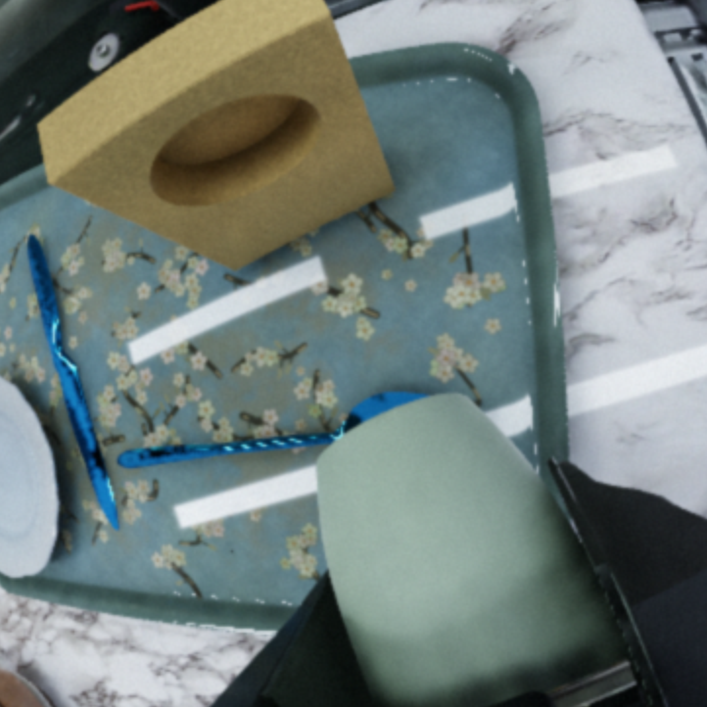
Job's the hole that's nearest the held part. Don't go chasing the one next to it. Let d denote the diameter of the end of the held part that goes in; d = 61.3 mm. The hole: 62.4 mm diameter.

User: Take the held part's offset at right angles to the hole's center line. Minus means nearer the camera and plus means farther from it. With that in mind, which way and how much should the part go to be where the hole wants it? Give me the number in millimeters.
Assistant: +7.5 mm
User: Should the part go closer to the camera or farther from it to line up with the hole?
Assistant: Farther
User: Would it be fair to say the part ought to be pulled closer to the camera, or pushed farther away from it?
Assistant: pushed
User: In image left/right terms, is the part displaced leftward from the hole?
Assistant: No
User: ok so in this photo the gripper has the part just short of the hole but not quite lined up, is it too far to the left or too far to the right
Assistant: too far to the right
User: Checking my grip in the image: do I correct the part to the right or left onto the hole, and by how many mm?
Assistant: Left, 10.4 mm
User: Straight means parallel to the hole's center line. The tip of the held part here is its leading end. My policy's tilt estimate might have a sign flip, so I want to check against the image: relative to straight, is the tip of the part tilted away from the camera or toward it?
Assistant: The tip is tilted away from the camera.
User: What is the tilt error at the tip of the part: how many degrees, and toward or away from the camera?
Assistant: 16° away from the camera
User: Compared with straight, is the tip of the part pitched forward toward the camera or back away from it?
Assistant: The tip is pitched back away from the camera.
